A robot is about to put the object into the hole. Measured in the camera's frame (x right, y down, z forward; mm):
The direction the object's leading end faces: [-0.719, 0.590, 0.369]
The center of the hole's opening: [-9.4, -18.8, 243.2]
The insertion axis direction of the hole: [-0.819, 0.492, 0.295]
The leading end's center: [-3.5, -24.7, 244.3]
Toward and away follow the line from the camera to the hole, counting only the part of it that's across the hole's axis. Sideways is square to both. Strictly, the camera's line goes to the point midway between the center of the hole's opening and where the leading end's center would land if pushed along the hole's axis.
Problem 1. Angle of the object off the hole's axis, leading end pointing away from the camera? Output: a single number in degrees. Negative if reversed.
3.9
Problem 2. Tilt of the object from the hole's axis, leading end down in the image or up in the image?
Down
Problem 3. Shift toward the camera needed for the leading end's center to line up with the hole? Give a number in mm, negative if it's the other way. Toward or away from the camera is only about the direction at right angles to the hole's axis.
3.6
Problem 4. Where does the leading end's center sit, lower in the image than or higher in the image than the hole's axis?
Higher
